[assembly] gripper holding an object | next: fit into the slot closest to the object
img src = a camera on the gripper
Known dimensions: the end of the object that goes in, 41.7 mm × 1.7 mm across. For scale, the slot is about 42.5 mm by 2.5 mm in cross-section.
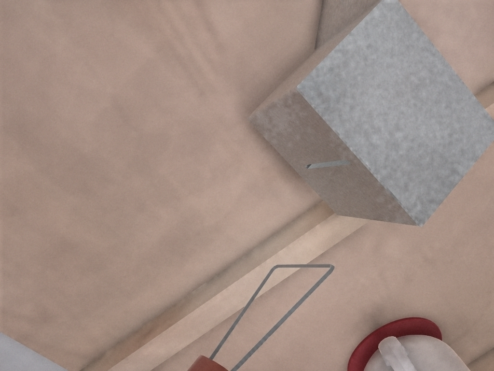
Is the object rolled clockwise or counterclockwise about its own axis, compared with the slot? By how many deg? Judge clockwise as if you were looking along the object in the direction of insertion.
clockwise, 1°
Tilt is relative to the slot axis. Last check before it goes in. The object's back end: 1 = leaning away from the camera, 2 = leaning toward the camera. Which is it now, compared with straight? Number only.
2
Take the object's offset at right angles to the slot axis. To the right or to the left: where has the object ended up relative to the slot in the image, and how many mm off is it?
To the right, 20.1 mm
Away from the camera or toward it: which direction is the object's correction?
Away from the camera.
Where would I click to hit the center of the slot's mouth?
(324, 164)
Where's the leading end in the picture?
(302, 264)
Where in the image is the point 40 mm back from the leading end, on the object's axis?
(236, 349)
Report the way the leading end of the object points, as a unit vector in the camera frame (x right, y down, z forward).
[0.62, -0.64, 0.44]
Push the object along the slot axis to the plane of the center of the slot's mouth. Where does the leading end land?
(366, 192)
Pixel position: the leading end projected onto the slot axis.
(263, 231)
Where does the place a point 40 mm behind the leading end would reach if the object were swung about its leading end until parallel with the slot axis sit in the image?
(231, 345)
